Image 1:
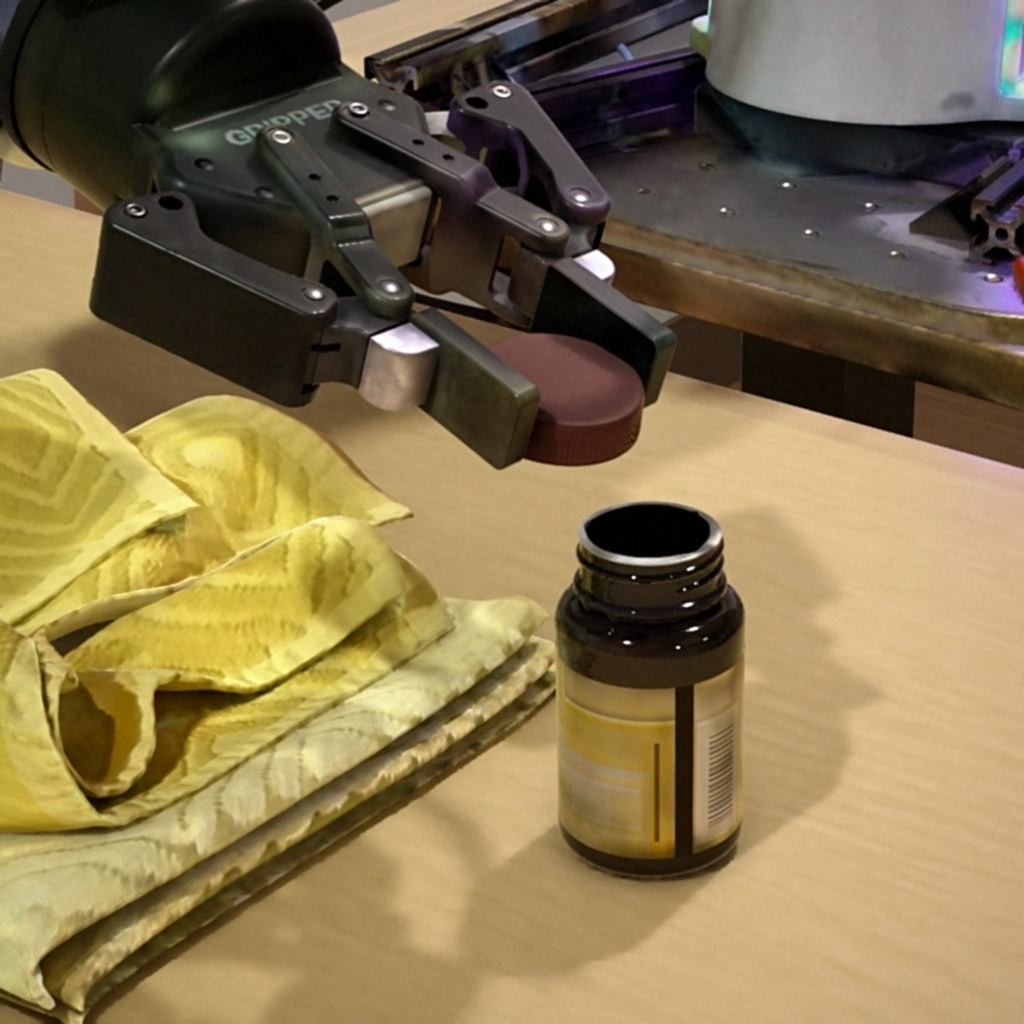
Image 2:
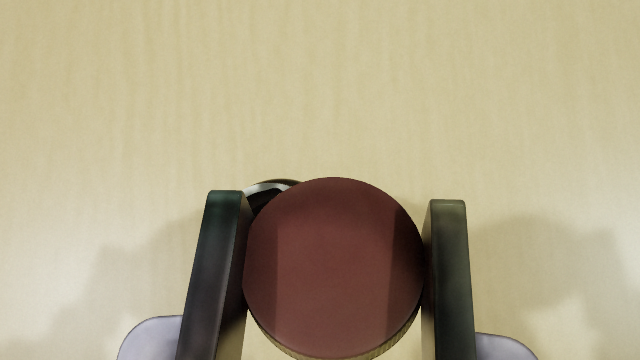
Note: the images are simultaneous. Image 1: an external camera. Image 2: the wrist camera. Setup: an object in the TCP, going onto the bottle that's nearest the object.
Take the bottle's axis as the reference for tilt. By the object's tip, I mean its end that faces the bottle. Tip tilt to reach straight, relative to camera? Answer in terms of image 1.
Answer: 9° toward the camera.
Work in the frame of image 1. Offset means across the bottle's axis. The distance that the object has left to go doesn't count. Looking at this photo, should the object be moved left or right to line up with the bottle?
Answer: It should be moved right.
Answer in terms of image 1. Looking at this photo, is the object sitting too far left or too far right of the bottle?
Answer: It's sitting too far left.
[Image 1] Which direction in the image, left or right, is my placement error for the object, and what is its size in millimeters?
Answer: Left, 23.0 mm
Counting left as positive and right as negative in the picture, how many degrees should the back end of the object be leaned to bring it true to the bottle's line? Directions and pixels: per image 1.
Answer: 10°
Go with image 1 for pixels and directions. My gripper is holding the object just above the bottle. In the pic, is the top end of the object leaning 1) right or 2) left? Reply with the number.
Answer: 1
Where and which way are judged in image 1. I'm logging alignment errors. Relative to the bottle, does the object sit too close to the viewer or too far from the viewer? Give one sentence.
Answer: It sits too close to the viewer.
